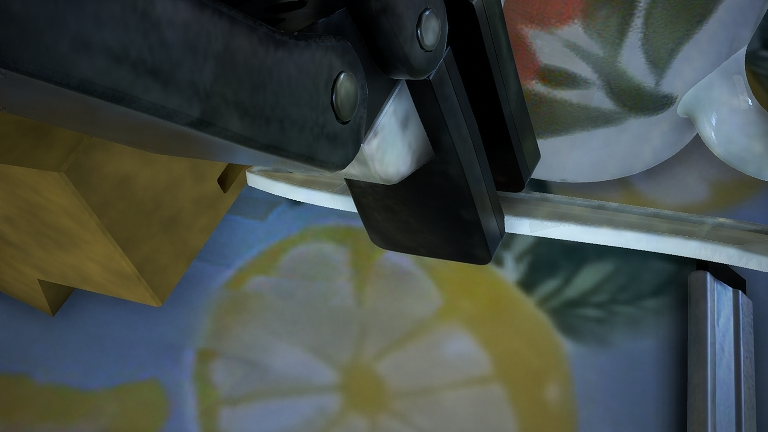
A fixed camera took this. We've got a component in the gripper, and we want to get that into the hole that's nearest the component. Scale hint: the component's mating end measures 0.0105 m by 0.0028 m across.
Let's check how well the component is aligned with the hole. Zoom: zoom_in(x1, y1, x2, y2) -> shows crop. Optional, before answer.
zoom_in(180, 100, 360, 280)
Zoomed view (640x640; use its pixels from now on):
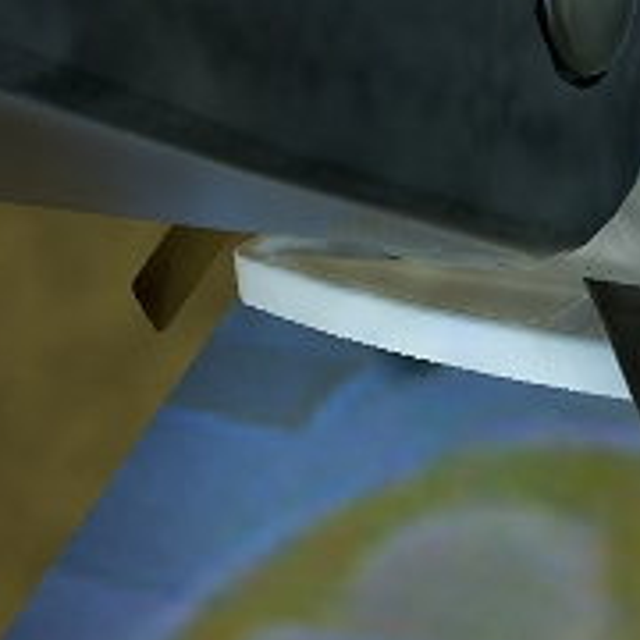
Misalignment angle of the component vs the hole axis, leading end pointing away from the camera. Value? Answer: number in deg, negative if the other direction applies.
0
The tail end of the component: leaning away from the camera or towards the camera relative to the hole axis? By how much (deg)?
0°
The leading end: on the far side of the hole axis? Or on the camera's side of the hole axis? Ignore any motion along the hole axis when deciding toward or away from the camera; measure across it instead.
far side
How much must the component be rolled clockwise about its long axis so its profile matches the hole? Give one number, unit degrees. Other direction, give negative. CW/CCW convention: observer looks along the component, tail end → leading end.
-25
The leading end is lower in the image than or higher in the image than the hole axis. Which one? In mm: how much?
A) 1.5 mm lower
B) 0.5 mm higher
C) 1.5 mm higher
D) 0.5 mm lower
A
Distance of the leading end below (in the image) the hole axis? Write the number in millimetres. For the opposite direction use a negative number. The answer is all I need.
1.5
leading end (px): (245, 266)
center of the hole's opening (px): (201, 230)
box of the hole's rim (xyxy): [128, 126, 271, 337]
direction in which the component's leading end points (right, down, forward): [-0.85, -0.13, 0.51]
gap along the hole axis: 2.2 mm
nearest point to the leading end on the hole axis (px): (235, 235)
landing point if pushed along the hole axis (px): (211, 261)
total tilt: 0°
